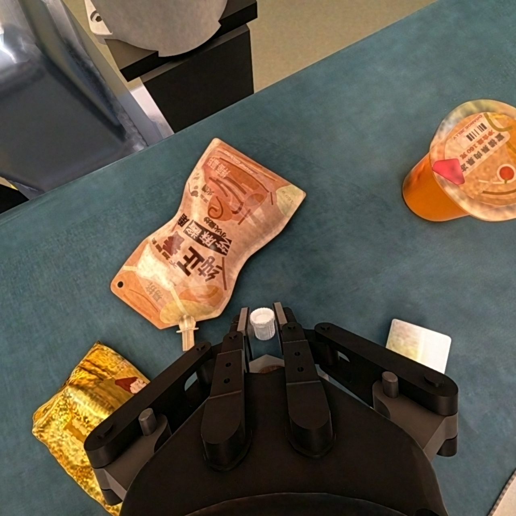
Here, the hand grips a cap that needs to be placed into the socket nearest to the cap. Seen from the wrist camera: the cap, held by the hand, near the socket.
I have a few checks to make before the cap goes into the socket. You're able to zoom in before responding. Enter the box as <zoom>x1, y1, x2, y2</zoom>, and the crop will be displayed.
<zoom>200, 290, 310, 400</zoom>
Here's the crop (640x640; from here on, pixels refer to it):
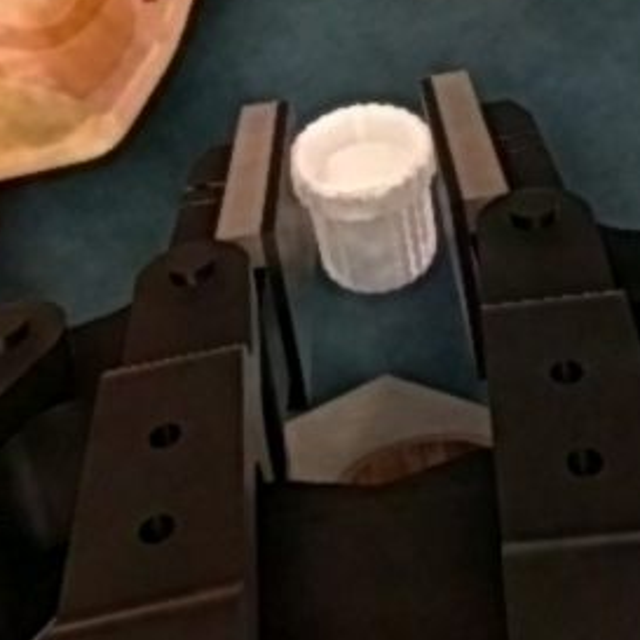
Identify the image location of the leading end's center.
(379,251)
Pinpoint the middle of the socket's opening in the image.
(425,478)
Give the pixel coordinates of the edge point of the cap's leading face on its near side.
(387,294)
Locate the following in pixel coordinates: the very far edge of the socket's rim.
(418,443)
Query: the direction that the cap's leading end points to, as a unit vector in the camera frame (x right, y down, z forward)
[0.16, 0.92, 0.35]
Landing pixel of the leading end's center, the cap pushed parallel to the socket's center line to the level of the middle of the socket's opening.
(420,467)
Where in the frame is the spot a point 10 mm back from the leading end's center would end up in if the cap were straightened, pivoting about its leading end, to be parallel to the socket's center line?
(365,177)
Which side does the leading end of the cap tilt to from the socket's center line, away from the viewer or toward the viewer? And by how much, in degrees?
Away, 27°
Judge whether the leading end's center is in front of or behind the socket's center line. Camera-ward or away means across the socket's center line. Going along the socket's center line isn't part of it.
Behind
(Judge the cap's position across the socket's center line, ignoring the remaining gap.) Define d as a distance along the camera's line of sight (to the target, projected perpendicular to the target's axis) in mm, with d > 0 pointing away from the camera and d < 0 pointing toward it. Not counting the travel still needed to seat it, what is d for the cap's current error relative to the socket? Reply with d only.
3.2
